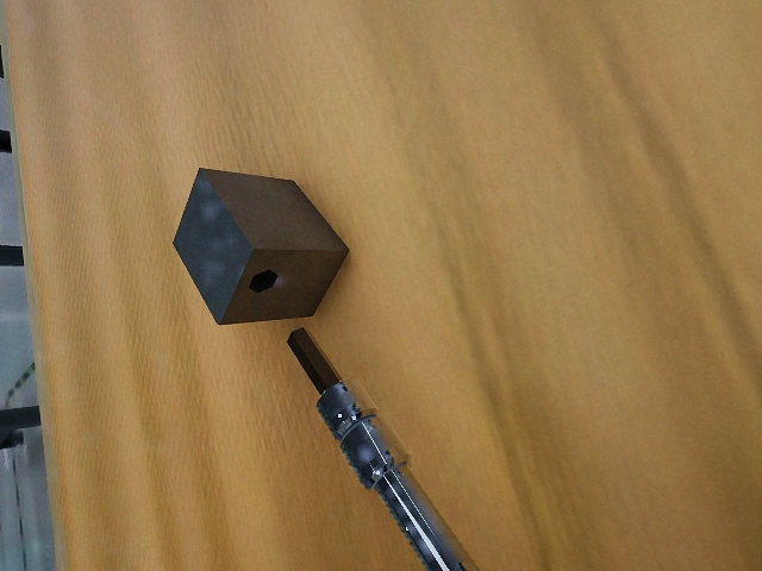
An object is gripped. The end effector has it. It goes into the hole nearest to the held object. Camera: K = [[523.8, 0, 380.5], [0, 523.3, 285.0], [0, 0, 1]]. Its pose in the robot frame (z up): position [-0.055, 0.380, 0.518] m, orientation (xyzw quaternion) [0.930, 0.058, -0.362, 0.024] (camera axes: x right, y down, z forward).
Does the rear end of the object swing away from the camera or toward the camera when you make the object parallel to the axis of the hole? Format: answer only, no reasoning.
away
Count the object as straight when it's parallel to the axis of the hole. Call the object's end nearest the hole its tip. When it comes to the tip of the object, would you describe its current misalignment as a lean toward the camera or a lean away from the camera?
Away
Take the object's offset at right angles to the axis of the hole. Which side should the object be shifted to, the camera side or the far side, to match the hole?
The camera side, 2.1 mm.
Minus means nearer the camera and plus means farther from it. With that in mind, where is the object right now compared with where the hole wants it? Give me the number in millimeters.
+2.1 mm
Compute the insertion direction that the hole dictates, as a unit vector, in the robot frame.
[-0.82, 0.57, 0.00]
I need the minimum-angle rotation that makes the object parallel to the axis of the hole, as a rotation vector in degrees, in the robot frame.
[2, 2, -3]
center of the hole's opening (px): [263, 281]
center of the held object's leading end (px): [296, 334]
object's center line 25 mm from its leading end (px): [342, 403]
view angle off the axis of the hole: 52°
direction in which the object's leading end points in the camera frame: [-0.54, -0.63, 0.56]
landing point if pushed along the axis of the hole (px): [265, 285]
